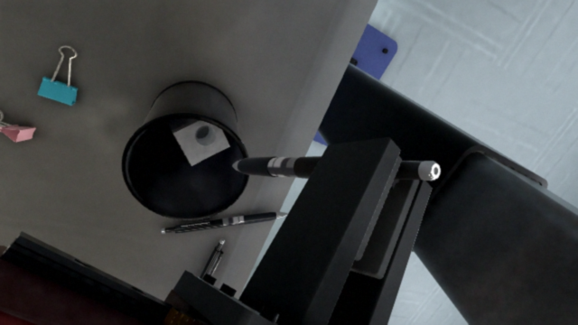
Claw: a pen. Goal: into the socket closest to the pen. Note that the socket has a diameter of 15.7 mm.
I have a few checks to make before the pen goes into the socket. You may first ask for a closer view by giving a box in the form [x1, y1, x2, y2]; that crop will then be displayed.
[170, 100, 270, 200]
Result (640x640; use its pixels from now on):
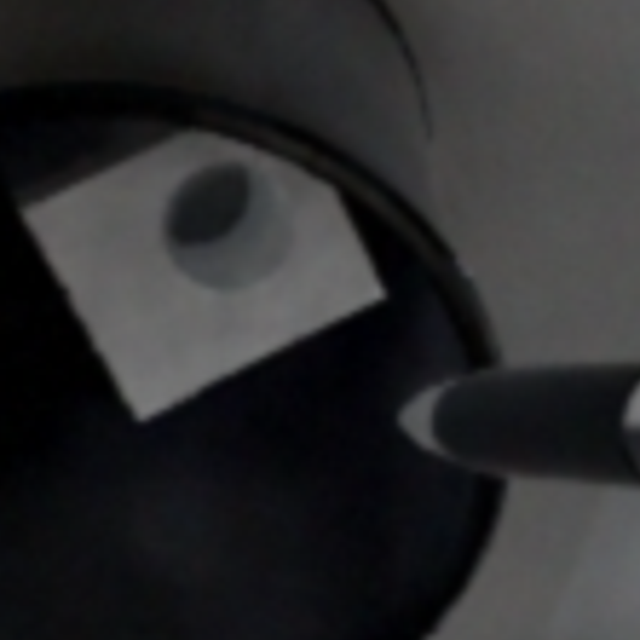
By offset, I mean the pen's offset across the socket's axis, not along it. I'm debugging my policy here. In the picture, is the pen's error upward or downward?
Downward
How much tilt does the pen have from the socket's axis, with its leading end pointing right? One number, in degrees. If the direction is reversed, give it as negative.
-11
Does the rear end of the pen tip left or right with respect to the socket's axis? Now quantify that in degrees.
11 degrees right
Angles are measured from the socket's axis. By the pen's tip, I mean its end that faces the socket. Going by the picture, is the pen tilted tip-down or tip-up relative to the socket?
tip-down
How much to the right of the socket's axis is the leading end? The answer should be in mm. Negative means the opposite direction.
8.1
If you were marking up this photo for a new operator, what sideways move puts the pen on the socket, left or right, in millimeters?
Left, 8.1 mm
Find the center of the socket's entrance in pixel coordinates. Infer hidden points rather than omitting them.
[229, 227]
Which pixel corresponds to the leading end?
[409, 418]
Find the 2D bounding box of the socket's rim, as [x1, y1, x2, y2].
[162, 162, 295, 291]
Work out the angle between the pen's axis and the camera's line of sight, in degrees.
25
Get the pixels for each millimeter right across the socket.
8.3
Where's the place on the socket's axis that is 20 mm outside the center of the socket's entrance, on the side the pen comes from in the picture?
[262, 260]
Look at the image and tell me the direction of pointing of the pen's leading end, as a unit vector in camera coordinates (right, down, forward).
[-0.56, 0.00, 0.83]
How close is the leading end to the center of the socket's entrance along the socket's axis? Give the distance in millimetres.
Hard to tell from nearly end-on: probably 38 to 65 mm. A look from the side would settle it.
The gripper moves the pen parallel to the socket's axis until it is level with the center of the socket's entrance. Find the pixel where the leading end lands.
[301, 307]
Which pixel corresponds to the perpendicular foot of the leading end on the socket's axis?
[325, 324]
